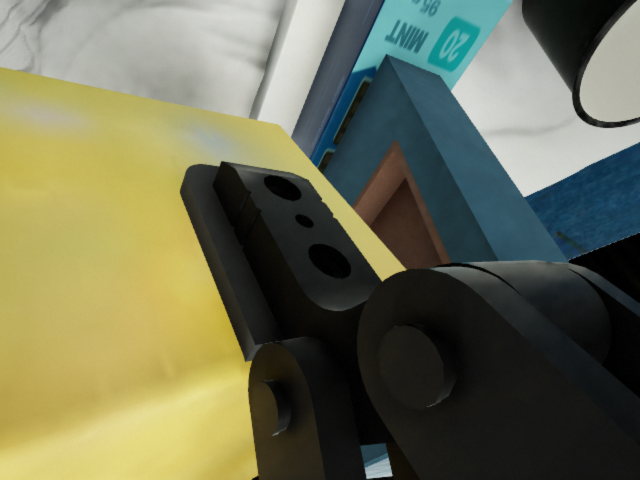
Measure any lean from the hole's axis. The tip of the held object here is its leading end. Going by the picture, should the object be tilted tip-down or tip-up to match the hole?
tip-down

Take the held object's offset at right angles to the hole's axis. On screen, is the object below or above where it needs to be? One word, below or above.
below

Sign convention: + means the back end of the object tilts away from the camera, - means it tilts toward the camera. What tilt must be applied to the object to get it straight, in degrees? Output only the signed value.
+20

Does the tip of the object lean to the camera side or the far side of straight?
It leans to the far side, by 20°.

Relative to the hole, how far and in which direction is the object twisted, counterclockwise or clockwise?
It's twisted 9° counterclockwise.

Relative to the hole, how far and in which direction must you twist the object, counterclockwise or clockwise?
Twist it 9° clockwise.

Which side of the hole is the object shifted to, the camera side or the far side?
The camera side, 24.0 mm.

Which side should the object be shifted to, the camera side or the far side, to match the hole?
The far side, 24.0 mm.

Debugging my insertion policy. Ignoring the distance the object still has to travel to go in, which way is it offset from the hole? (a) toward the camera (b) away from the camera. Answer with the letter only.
a
